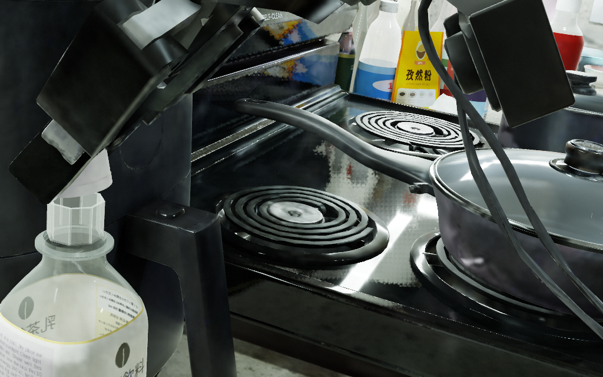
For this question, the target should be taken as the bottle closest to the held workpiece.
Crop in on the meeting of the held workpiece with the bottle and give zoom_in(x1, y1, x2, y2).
zoom_in(20, 120, 130, 230)
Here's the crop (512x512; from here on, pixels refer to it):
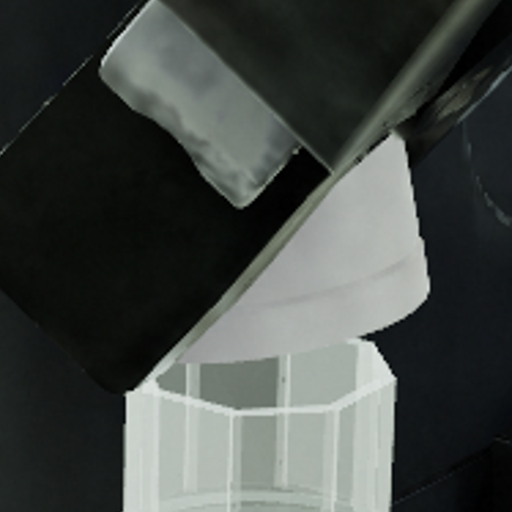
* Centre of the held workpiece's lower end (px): x=266, y=312
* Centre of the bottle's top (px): x=261, y=366
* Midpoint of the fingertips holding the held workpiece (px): x=145, y=244
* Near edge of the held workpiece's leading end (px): x=262, y=360
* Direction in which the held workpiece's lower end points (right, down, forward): [0.06, 0.95, 0.31]
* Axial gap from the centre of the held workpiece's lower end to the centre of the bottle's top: 0.5 cm
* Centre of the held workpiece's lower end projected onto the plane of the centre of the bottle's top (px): x=264, y=367
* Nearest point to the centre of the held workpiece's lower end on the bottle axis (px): x=262, y=311
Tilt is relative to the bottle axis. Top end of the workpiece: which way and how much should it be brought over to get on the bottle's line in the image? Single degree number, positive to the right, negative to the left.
10°
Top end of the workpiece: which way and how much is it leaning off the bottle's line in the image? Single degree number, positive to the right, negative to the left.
-10°
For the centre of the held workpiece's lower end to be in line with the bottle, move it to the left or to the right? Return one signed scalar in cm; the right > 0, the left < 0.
0.0
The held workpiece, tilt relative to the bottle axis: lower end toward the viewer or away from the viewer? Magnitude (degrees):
5 deg toward
